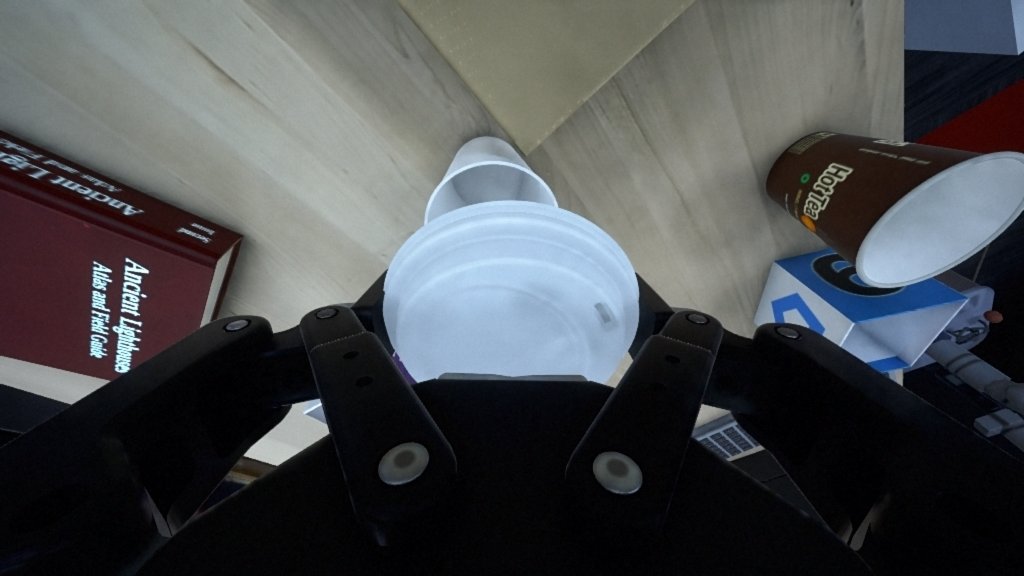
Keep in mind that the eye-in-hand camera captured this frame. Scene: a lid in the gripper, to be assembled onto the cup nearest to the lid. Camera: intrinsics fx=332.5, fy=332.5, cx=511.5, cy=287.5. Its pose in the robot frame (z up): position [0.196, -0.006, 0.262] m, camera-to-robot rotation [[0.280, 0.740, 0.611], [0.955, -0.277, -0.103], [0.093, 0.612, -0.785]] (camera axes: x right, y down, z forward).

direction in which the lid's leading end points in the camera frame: [0.01, -0.61, 0.79]
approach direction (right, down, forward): [-0.09, -0.61, 0.79]
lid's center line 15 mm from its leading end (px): (510, 353)

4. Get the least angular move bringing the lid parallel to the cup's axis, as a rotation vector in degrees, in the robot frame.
[-5, 2, 0]
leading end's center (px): (511, 319)
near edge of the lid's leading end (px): (498, 200)
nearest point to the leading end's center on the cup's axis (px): (505, 346)
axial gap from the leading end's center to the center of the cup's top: 88.3 mm

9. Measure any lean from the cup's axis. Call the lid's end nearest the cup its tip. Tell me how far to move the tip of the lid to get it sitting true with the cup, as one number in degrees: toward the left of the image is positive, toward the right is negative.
6°

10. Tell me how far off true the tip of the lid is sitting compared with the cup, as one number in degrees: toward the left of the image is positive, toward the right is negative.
-6°

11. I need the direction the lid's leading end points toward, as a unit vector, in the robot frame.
[0.04, 0.09, -0.99]
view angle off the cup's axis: 28°

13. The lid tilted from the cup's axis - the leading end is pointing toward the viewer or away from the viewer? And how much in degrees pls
away, 1°

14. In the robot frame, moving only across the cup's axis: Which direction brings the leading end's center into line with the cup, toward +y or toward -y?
-y
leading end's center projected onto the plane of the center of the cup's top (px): (496, 207)

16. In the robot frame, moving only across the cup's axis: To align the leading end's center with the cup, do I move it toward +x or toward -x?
+x

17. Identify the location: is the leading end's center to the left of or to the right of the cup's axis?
right

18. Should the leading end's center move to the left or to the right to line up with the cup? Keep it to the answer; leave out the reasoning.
left

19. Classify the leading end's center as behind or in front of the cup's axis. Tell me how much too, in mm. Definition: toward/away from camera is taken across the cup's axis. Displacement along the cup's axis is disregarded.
in front, 13.3 mm

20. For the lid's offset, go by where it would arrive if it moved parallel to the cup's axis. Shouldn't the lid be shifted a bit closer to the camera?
No
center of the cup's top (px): (493, 229)
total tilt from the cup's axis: 6°
